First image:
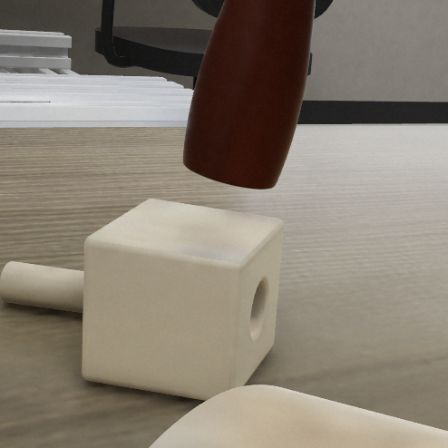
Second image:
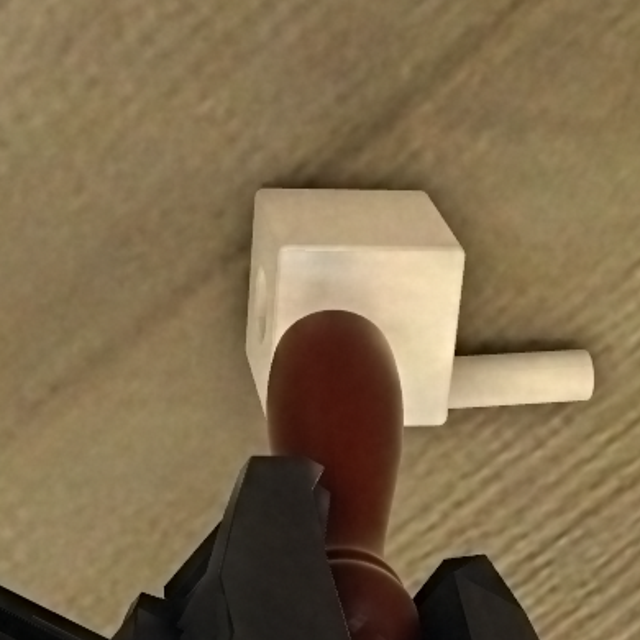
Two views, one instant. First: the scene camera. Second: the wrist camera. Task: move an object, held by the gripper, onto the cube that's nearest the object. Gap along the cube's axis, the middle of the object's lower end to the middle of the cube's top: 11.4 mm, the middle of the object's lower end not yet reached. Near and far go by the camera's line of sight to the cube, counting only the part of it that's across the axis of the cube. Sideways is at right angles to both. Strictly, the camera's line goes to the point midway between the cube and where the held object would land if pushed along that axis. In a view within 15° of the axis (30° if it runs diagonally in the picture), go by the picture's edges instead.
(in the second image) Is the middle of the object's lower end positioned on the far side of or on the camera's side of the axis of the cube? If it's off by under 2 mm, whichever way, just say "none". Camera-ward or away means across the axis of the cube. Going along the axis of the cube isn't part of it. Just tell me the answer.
Camera's side

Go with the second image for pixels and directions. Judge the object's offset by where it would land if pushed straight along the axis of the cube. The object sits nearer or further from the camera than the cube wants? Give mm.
Nearer, 6 mm.

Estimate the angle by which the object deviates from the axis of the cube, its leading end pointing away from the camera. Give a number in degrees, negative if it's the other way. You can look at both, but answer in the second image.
-1

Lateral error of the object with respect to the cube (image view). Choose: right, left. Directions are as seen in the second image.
Left
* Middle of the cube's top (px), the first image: [191, 225]
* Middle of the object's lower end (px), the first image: [229, 175]
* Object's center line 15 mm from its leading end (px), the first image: [248, 96]
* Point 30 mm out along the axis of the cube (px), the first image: [200, 66]
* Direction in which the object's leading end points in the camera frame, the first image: [-0.28, 0.93, 0.22]
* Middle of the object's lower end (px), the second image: [333, 359]
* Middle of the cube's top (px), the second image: [366, 343]
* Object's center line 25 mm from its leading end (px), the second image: [336, 452]
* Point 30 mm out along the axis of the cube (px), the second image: [407, 435]
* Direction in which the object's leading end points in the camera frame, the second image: [-0.03, -0.48, 0.87]
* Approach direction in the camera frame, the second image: [-0.19, -0.42, 0.89]
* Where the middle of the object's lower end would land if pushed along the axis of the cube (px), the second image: [320, 326]
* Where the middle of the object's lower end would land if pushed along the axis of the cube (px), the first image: [224, 235]
